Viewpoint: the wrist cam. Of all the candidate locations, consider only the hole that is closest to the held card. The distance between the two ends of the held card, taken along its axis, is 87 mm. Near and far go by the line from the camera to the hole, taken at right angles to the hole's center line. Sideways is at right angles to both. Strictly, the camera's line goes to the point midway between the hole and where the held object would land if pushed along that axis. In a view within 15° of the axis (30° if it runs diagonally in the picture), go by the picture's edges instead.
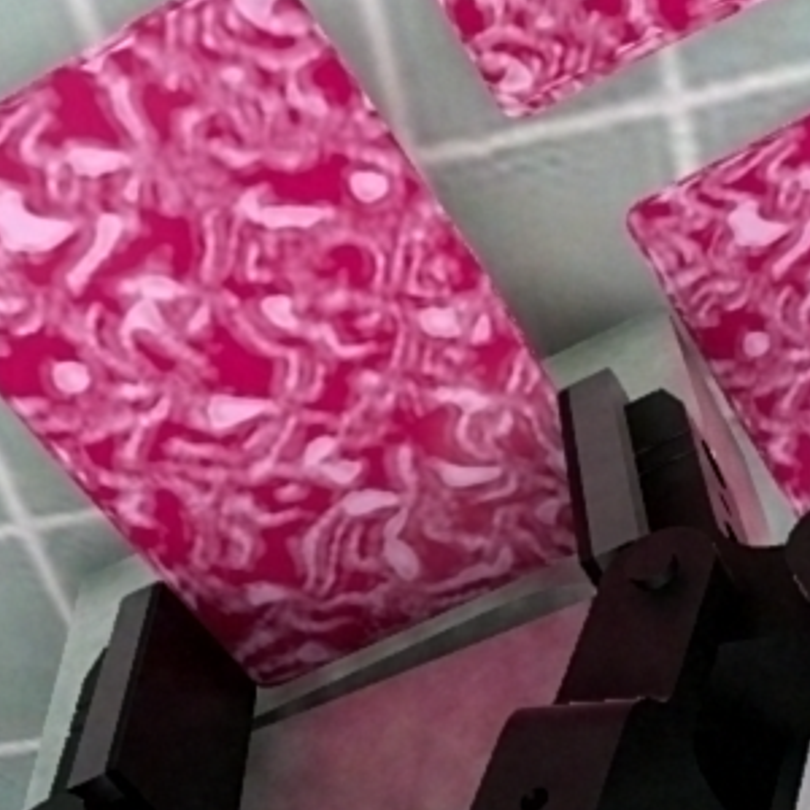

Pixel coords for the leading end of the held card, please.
(448, 612)

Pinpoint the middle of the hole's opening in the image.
(378, 668)

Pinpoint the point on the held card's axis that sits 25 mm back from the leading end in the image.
(350, 485)

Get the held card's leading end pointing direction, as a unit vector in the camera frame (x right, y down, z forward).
[0.48, 0.70, 0.53]

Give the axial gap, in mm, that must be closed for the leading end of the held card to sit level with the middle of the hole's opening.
0 mm

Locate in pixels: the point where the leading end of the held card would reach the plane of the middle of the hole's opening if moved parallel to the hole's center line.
(449, 613)

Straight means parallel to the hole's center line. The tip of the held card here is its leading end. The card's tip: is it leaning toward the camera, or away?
away

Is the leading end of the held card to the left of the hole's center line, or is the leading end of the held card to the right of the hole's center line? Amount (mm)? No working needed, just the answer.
12 mm right

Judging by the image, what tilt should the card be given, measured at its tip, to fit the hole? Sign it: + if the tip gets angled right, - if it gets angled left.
-2°

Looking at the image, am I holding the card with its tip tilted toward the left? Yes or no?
No

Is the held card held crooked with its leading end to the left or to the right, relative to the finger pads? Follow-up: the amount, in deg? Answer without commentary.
0°

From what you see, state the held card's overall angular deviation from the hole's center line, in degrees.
3
